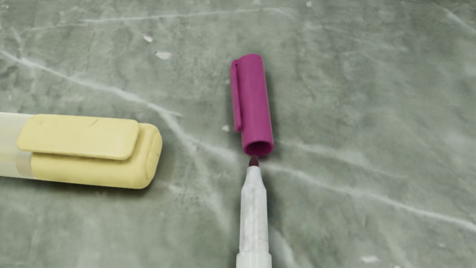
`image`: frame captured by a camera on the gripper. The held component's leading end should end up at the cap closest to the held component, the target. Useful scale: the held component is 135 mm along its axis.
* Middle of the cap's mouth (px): (258,148)
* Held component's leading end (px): (253,155)
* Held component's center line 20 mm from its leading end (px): (253,208)
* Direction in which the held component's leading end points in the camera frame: [0.02, -0.79, 0.61]
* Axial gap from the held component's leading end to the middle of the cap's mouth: 4.5 mm
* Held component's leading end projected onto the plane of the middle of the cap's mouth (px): (252,144)
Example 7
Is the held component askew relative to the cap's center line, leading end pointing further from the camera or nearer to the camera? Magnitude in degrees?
4° further
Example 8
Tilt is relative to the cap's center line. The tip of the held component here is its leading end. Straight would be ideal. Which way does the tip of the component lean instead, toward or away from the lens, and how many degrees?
Away from the lens, 4°
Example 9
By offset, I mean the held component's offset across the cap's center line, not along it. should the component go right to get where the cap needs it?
yes
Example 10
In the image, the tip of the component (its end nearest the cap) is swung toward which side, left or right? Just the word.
right
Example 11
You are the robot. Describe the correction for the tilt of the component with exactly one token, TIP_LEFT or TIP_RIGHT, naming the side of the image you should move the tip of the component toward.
TIP_LEFT
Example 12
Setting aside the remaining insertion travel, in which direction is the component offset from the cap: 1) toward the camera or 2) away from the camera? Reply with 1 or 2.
1
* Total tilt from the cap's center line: 6°
